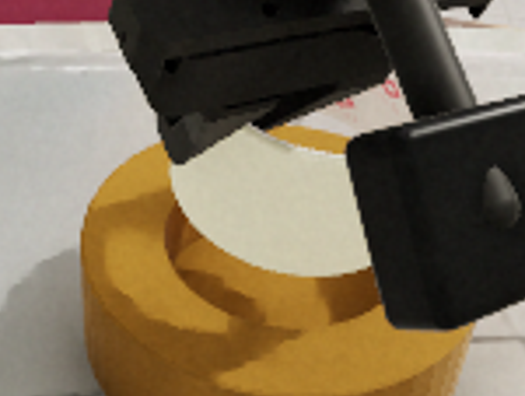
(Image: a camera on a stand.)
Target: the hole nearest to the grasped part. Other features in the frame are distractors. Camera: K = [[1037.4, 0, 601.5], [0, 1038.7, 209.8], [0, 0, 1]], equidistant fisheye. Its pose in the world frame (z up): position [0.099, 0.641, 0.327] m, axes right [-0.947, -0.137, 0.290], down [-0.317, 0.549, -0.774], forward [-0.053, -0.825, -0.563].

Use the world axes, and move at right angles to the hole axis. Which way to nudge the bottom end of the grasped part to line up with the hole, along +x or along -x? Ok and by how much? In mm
0.0 mm

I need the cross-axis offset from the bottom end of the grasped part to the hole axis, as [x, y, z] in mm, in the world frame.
[0.0, 0.1, 0.0]

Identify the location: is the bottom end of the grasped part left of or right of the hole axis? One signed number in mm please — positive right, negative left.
0.0

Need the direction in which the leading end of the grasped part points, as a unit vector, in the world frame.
[0.12, -0.07, -0.99]

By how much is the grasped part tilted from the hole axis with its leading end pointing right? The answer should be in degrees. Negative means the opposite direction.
-5

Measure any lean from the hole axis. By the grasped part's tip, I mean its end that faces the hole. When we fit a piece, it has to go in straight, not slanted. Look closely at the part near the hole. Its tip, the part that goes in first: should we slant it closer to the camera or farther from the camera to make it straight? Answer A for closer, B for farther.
A

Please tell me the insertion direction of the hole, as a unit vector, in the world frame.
[0.00, 0.00, -1.00]
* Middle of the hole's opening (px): (285, 239)
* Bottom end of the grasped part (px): (294, 180)
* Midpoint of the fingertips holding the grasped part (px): (188, 143)
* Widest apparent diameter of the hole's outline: 243 px
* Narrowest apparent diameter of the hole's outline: 160 px
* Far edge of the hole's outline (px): (296, 167)
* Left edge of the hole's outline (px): (165, 222)
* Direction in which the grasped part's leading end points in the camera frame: [-0.39, 0.69, 0.61]
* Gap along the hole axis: 26.2 mm
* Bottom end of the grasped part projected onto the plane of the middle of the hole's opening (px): (285, 239)
